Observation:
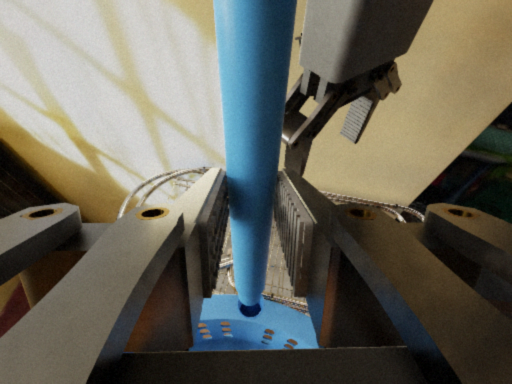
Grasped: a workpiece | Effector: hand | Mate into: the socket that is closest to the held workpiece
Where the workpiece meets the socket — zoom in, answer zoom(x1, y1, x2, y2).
zoom(190, 250, 290, 350)
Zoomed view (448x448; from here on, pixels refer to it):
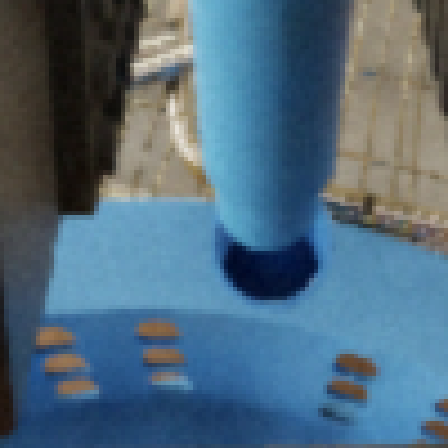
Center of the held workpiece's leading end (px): (268, 200)
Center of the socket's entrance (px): (271, 240)
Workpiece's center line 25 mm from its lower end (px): (269, 127)
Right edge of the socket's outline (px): (326, 241)
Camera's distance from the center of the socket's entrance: 21.3 cm
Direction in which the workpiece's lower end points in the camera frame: [-0.03, 0.73, 0.68]
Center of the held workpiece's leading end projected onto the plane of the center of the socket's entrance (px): (267, 224)

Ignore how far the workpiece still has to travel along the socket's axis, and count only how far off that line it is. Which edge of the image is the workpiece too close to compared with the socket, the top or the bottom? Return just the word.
top

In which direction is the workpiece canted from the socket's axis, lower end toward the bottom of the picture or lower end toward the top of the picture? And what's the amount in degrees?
Down, 9.4°

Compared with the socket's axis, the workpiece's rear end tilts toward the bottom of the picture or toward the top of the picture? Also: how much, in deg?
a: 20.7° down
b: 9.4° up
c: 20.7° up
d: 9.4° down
b
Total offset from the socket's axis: 2.8 mm
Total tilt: 9.4°
